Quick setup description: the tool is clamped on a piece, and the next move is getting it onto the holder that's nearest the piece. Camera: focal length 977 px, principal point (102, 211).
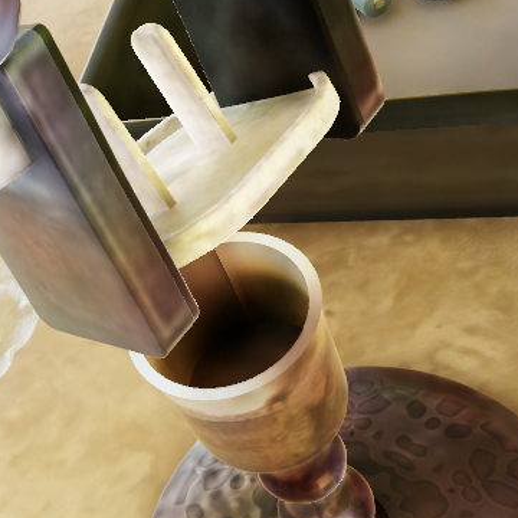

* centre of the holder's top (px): (220, 310)
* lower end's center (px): (194, 184)
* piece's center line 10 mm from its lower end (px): (150, 119)
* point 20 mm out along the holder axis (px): (174, 222)
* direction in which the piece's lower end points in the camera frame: [0.55, 0.77, 0.31]
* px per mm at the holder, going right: 6.9
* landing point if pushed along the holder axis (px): (259, 318)

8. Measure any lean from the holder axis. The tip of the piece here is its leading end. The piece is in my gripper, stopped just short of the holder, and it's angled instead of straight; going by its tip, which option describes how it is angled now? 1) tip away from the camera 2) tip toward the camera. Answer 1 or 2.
2

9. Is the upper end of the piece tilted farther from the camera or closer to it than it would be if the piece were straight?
farther

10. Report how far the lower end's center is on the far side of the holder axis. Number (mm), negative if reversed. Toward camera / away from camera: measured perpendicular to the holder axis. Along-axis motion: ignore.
-4.4

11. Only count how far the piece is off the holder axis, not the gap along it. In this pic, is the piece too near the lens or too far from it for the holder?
Too near

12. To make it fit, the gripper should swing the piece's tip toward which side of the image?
Left
